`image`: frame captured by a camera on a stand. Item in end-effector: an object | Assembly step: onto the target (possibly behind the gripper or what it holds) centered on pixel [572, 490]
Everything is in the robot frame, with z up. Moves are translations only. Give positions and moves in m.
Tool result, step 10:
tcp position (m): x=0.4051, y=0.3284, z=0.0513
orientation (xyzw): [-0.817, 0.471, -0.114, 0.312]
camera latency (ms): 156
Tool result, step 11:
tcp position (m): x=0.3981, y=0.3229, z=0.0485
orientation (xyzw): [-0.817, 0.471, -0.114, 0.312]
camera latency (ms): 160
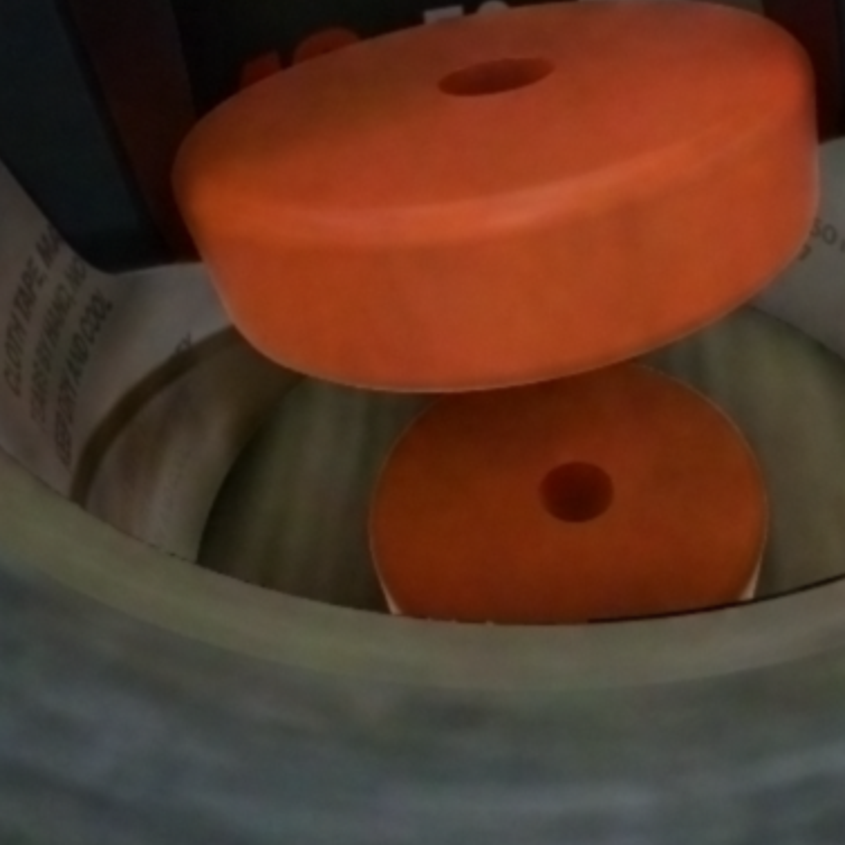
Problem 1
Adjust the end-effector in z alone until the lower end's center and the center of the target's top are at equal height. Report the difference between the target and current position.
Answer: x=0.0000, y=0.0000, z=-0.0325
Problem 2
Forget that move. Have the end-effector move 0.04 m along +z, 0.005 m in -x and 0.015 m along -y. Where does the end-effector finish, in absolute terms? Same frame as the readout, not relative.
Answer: x=0.3931, y=0.3079, z=0.0885
